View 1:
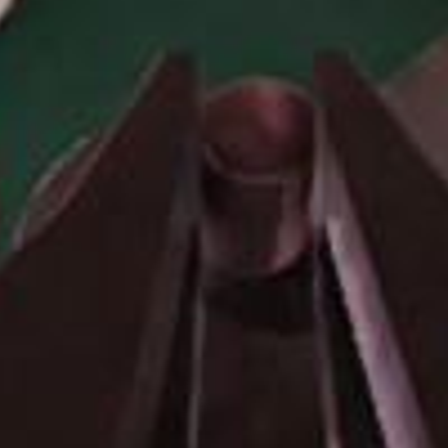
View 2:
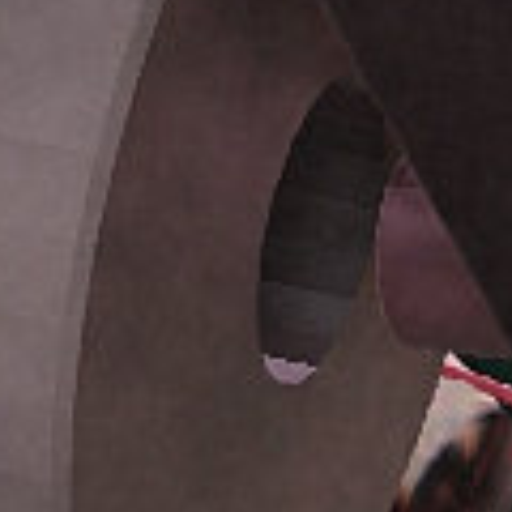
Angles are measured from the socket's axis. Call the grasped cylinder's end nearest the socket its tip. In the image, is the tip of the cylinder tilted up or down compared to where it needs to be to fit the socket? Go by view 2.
down
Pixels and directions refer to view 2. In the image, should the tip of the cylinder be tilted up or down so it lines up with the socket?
up
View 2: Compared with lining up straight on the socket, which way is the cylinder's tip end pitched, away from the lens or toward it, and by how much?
Away from the lens, 4°
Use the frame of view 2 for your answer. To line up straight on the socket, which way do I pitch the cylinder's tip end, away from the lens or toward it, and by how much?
Toward the lens, 4°
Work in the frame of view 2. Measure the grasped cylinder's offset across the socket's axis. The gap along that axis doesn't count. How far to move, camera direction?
4.0 mm toward the camera.
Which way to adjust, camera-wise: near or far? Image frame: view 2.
Near.
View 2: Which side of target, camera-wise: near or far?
Far.
